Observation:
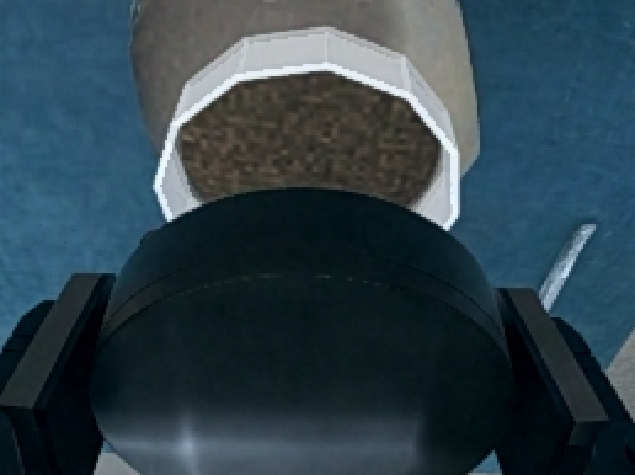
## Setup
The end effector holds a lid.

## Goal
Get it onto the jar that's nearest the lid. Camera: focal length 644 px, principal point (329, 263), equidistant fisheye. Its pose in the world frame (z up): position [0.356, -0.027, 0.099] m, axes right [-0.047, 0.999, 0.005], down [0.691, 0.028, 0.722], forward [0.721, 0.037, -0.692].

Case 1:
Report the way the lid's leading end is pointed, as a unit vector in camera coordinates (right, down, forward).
[-0.02, -0.67, 0.74]

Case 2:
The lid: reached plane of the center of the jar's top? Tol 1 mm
No

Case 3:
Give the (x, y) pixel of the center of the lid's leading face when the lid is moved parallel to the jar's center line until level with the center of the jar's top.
(305, 230)

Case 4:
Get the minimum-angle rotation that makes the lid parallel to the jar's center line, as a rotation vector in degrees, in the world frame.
[1, 4, 0]

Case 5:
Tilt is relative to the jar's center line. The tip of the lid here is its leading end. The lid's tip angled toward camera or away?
away

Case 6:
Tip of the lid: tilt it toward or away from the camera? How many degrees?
Toward, 4°

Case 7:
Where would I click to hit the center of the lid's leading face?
(302, 345)

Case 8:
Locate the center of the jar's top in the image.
(307, 200)

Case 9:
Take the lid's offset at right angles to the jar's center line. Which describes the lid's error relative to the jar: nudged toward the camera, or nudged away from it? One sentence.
It's nudged away from the camera.

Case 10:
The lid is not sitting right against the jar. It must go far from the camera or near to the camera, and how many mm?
Near to the camera, by 7.9 mm.

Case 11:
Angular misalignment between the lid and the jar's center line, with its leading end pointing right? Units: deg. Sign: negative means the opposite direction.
-1

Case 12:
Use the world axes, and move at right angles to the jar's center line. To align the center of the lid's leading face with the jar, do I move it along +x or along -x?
-x

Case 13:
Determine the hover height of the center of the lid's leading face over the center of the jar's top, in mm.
27.7 mm

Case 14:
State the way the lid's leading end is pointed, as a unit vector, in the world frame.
[0.07, -0.01, -1.00]

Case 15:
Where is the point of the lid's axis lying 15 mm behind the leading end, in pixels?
(301, 420)

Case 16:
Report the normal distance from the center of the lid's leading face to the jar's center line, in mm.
7.9 mm
